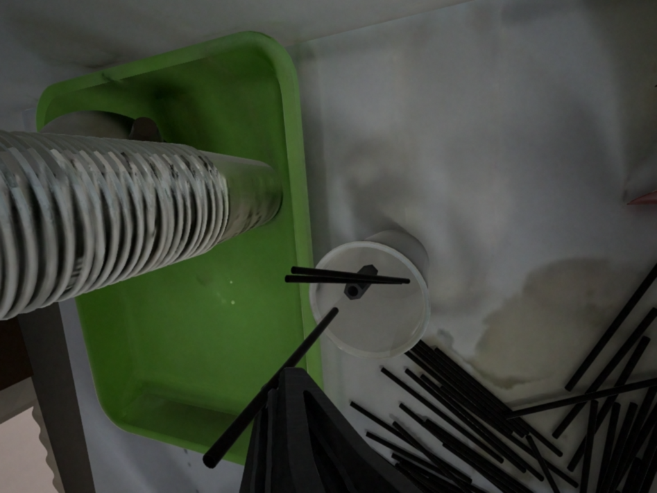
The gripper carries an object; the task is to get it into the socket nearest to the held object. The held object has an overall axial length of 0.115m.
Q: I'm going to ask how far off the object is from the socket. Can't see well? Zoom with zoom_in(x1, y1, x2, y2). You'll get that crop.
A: zoom_in(280, 250, 380, 350)
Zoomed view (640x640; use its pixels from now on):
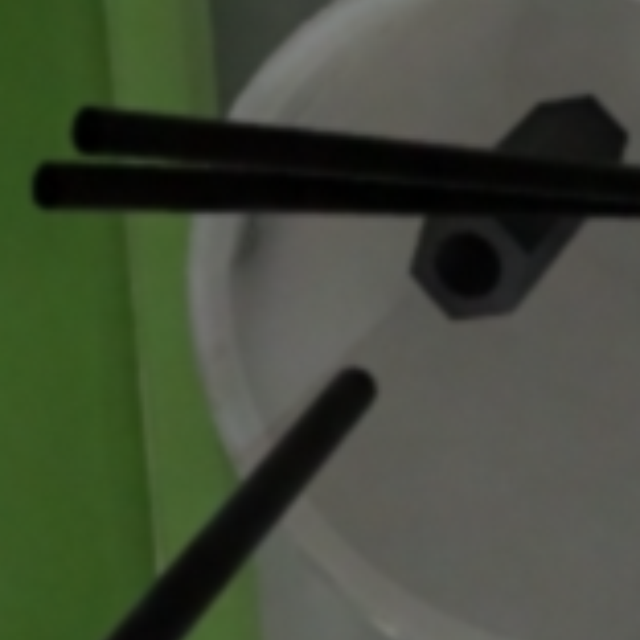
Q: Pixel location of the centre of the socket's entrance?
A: (467,265)
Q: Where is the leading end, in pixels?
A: (355,388)
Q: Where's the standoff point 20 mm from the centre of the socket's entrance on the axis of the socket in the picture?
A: (407,331)
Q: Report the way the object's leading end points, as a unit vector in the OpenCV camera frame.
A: [0.31, -0.17, 0.94]
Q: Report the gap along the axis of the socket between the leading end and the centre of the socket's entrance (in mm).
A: 35.1 mm
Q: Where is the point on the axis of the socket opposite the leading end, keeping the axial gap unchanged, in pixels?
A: (355,389)
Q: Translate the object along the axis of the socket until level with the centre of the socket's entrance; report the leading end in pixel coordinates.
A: (467,263)
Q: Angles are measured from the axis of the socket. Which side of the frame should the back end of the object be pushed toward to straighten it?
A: Left
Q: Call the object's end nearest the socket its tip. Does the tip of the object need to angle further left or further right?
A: Further right
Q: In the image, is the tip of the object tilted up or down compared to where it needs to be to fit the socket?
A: down
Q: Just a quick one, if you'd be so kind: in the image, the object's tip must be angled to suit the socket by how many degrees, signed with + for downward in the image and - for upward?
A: -2°
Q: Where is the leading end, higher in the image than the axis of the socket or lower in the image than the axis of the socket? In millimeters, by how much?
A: Higher, 0.1 mm
